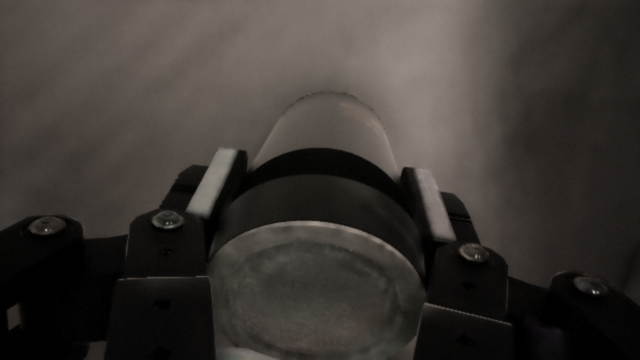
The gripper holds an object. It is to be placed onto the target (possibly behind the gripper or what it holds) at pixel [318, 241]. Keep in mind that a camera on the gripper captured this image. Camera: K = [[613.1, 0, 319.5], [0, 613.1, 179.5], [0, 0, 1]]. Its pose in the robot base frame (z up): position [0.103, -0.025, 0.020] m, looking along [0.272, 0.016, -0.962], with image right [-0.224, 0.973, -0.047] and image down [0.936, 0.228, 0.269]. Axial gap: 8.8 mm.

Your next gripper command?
Tilt the object's tail end 23 degrees toward the viewer, pivoting on its leading end. Shift the object 0.5 mm away from the viewer. Then slide it straight on.

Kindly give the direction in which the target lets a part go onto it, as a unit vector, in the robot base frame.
[0.00, 0.00, -1.00]

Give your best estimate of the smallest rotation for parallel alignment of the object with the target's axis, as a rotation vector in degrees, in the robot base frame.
[3, -23, 0]

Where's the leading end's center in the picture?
[317, 255]

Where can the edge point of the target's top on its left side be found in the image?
[222, 228]

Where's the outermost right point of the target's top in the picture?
[414, 254]

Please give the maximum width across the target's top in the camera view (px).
192 px

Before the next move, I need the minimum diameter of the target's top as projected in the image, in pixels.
176 px

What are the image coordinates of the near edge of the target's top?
[330, 147]

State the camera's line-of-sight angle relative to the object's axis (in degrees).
46 degrees

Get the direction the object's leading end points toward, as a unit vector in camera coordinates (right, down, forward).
[0.08, -0.63, 0.78]

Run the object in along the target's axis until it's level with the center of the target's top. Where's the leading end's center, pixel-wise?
[320, 239]

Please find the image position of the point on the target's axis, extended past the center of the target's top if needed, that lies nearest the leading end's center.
[315, 257]
